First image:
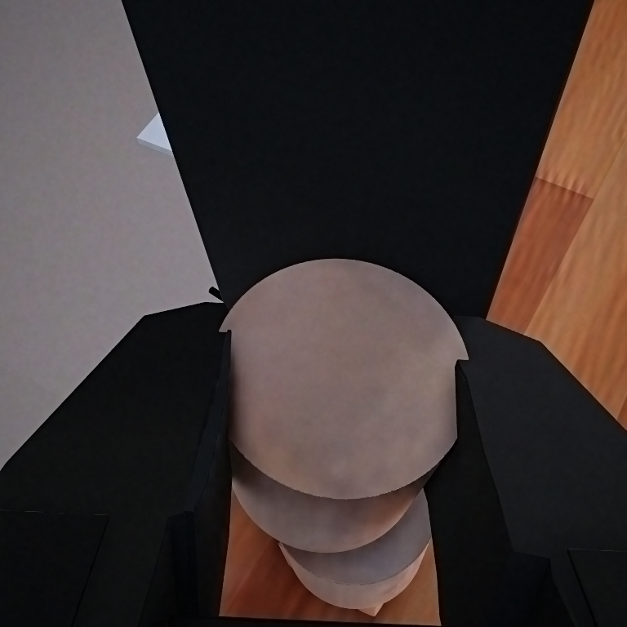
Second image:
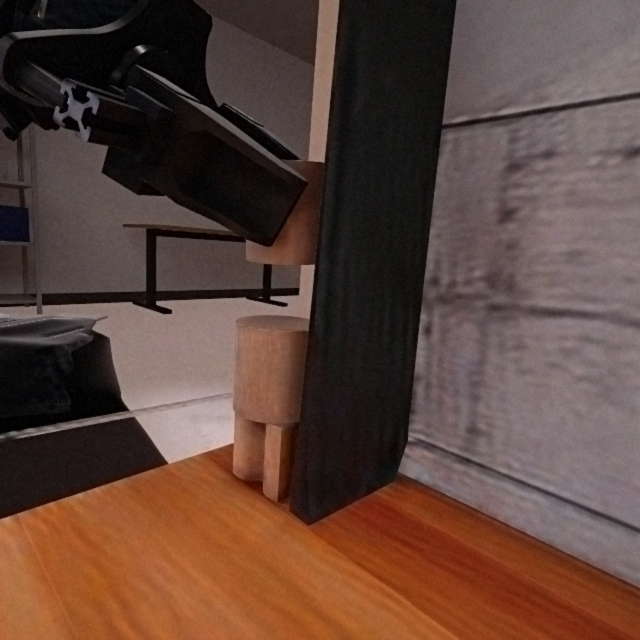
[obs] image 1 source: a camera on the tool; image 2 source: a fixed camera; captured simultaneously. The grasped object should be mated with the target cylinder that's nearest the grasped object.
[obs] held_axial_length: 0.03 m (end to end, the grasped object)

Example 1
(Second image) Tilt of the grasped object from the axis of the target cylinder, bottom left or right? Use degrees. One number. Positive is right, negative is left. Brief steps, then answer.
Bottom at (289, 259)
20 mm back along its center line: (289, 197)
If it were straight, that would be at (293, 197)
The difference has a component of 3.1 px left
At about 3.09 px/mm, that's 3.1 / 3.09 = 1.0 mm
Its upper end leans asin(1.0 / 20) = 3° that way, so its bottom points right
Answer: +3

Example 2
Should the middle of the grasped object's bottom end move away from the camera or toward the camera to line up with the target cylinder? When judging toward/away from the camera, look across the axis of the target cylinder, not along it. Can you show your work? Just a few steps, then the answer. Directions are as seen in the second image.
The second image: bottom at (289, 259), target cylinder at (280, 322)
The first image: bottom at (324, 451), target cylinder at (353, 495)
Let g be the gap along the axis, d the offset away from the second image's camera, and s the offset to the right in the second image
s ≈ 2.1 mm
In the second image it looks 21.1 mm out along the axis: 0.98 g + 0.17 d = 21.1
In the first image it looks -4.0 mm across the axis (right is positive): -0.95 d - 0.3 s = -4.0
Solving: g = 20.9 mm, d = 3.5 mm
Answer: Toward

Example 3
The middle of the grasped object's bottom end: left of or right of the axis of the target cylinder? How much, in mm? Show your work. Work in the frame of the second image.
Bottom at (289, 259), target cylinder at (280, 322)
Gap along the axis ≈ 20.8 mm
Pushed straight on, it lands at (286, 320)
Its miss has a component of 6.1 px right
Scale that way ≈ 2.97 px/mm
Offset = 6.1 / 2.97 = 2.1 mm
Answer: Right, 2.1 mm
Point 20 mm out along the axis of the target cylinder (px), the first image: (352, 458)
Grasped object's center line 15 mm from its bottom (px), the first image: (331, 415)
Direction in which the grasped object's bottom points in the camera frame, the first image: [-0.05, 0.48, 0.87]
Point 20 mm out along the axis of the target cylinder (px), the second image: (283, 261)
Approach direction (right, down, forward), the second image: [-0.07, 0.98, 0.16]
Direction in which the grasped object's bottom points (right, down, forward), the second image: [-0.02, 0.97, 0.26]
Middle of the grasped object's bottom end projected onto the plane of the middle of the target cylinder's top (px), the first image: (330, 490)
